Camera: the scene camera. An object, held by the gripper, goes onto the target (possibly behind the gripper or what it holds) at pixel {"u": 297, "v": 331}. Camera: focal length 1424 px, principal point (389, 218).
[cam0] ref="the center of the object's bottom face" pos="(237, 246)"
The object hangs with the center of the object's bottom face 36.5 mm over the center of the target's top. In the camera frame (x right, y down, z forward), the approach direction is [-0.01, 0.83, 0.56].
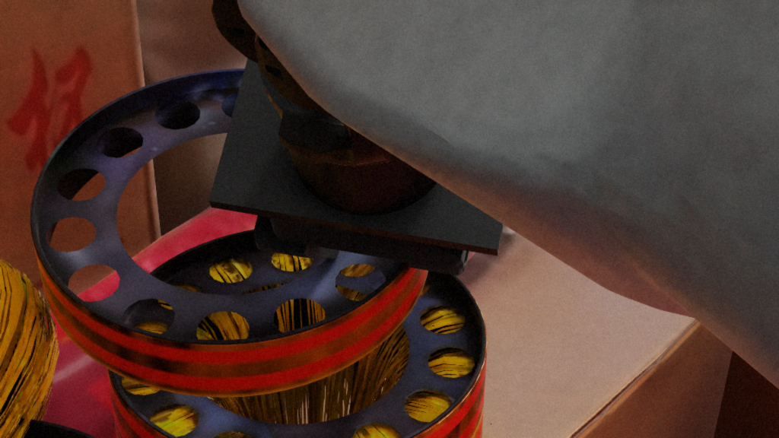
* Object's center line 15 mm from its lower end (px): (235, 221)
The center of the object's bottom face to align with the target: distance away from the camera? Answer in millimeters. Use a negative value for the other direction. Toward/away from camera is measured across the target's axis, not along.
-15
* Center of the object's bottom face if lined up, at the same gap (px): (294, 263)
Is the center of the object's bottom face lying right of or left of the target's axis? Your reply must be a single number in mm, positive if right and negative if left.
-24
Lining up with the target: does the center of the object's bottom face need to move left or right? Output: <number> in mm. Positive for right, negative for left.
24
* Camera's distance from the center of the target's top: 62.6 cm
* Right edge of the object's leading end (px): (429, 234)
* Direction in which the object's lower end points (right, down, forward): [-0.01, 0.72, 0.70]
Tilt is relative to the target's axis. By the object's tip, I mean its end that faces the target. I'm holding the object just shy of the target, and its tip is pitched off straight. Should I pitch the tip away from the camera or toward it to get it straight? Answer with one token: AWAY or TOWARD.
TOWARD
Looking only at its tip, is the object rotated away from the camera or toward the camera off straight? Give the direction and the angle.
Away from the camera, 10°
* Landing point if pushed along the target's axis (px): (242, 313)
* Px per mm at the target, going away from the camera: 1.4
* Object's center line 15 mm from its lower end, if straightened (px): (235, 217)
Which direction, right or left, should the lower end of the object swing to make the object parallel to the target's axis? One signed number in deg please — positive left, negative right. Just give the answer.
1
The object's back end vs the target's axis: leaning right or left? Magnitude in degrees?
1 degree left
